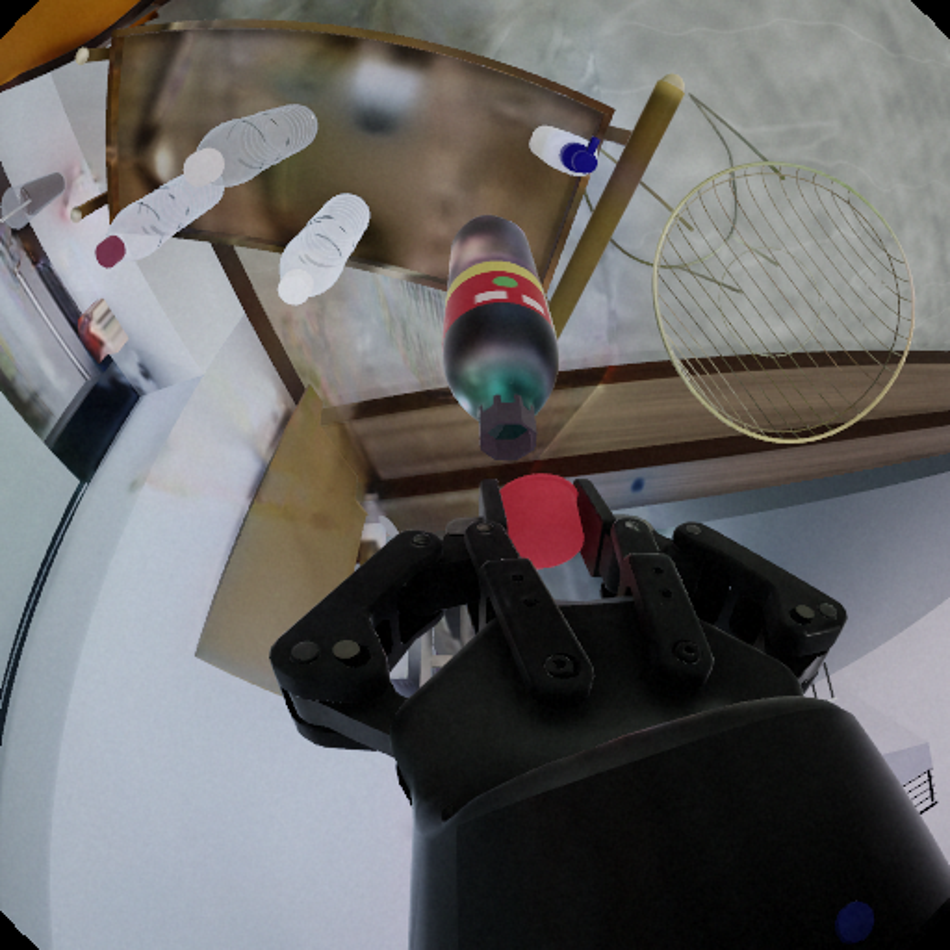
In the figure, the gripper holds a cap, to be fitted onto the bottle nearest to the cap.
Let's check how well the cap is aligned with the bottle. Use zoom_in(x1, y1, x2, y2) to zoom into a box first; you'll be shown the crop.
zoom_in(410, 360, 640, 590)
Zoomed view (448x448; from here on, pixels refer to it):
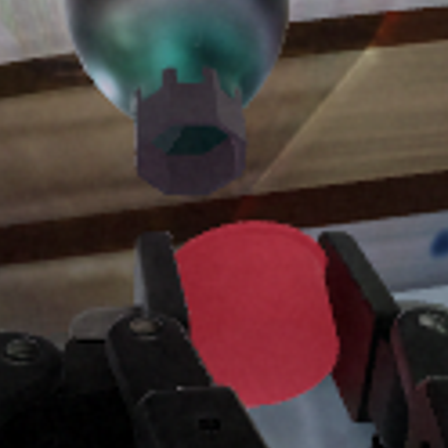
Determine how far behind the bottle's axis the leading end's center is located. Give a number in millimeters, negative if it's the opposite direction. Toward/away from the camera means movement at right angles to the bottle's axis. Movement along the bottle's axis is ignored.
-0.5
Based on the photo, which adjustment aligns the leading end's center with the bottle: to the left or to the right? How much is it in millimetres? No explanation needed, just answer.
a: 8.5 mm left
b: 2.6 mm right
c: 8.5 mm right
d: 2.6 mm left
a
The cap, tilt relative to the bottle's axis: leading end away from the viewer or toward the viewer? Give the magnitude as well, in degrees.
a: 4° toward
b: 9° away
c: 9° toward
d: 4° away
d
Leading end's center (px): (245, 278)
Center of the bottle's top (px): (190, 159)
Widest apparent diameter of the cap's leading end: 168 px
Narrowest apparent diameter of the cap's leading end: 107 px
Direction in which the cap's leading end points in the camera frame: [-0.03, -0.72, 0.69]
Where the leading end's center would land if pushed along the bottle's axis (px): (228, 153)
